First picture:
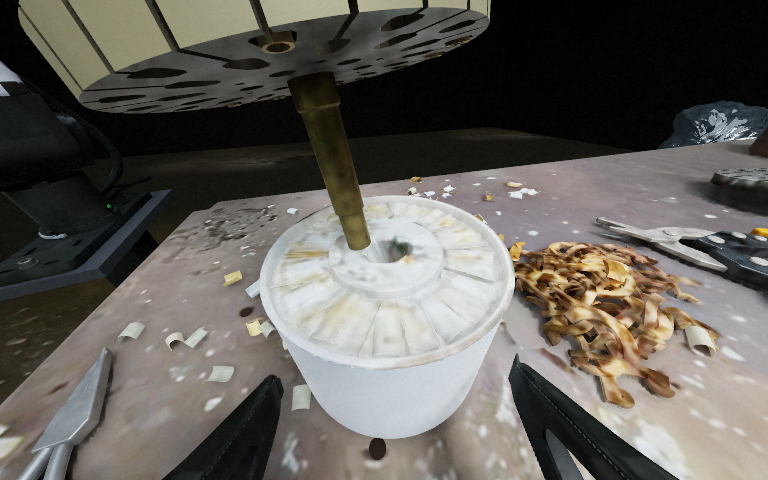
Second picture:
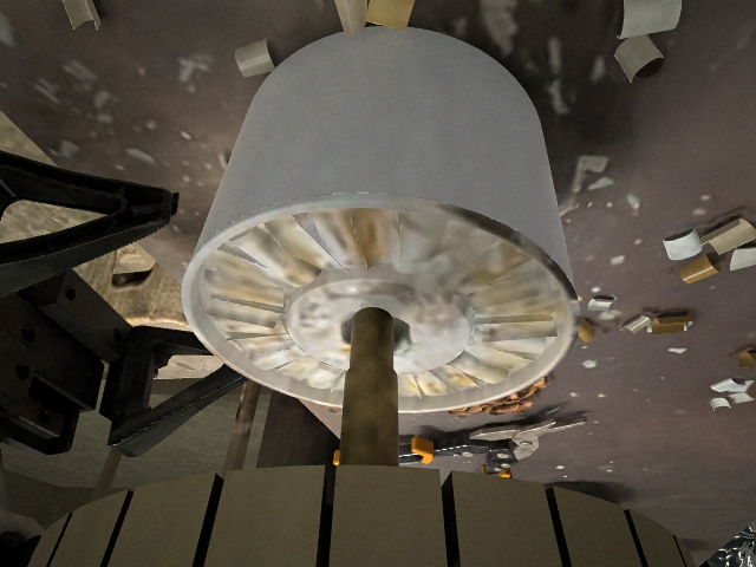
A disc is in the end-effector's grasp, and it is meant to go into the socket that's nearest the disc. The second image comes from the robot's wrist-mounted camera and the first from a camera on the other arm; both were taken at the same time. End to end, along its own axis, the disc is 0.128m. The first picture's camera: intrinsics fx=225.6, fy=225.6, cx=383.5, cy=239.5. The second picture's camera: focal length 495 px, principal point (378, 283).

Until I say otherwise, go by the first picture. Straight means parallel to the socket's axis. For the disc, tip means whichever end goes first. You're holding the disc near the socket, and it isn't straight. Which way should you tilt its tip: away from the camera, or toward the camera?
away
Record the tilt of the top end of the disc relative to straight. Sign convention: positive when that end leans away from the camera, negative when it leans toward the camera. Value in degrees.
5°
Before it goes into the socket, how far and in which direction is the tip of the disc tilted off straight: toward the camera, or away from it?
5° toward the camera
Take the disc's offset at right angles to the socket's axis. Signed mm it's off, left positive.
14.2 mm
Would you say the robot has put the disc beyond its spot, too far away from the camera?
Yes
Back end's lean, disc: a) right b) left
b
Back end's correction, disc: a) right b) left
a
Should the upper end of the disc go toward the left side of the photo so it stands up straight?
No
